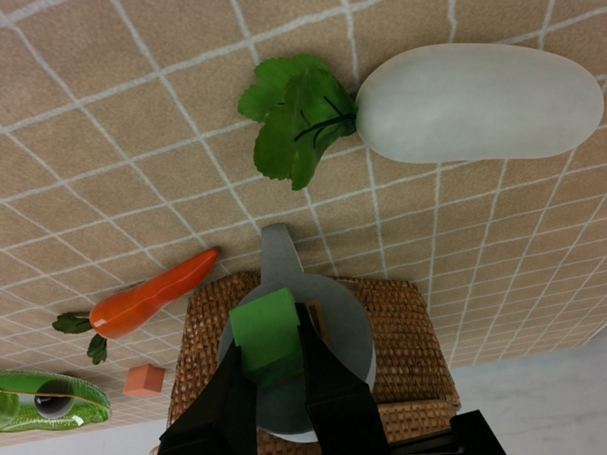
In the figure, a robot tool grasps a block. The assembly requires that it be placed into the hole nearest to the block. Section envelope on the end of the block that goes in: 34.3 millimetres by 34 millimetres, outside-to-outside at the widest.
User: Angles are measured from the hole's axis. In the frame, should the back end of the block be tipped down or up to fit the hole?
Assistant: up

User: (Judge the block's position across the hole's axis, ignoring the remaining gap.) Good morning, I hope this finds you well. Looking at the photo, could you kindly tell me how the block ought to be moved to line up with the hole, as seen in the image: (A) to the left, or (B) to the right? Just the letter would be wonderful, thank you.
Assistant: B

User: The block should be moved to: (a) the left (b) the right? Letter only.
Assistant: b

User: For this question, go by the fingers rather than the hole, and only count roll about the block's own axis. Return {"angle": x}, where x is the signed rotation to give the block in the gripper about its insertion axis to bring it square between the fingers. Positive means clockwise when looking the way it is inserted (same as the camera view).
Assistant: {"angle": 8}

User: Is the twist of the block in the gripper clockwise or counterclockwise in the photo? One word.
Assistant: counterclockwise

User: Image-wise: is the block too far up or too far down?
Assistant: Too far down

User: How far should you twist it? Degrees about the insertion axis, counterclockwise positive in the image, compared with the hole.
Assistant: -8

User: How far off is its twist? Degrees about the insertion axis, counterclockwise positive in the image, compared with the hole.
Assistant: +8

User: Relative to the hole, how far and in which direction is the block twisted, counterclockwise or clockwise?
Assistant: It's twisted 8° counterclockwise.
